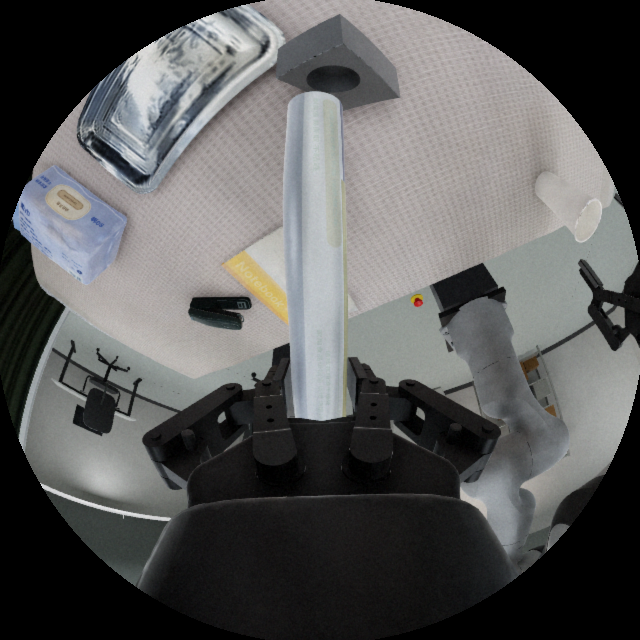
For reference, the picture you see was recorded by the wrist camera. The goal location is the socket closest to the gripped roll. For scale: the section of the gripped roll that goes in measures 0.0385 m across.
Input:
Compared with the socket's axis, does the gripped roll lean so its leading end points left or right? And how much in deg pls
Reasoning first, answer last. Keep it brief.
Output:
Leading end at [314, 106]
50 mm back along its center line: [315, 159]
If it were straight, that would be at [315, 165]
The difference has a component of 0.8 px right
At about 1.52 px/mm, that's 0.8 / 1.52 = 0.5 mm
Its back end leans asin(0.5 / 50) = 1° that way, so its leading end points left
So: 1 deg left

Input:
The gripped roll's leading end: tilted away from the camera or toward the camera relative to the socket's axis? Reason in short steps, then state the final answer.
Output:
If it were straight, the gripped roll would be seen about 59° from end-on
It's seen about 47° from end-on
Its back end leans 59 - 47 = 12° toward the camera, so its leading end points away from the camera
So: Away

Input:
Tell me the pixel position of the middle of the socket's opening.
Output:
[333, 80]

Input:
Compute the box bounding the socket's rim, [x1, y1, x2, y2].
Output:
[306, 65, 360, 92]

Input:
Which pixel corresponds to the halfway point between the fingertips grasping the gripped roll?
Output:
[320, 374]

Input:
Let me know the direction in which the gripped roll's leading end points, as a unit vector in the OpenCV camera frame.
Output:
[-0.02, -0.98, -0.19]

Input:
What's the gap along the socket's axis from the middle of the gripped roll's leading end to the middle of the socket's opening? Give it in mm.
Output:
28.0 mm

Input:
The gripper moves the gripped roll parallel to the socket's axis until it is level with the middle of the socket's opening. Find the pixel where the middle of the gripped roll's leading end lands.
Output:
[314, 80]
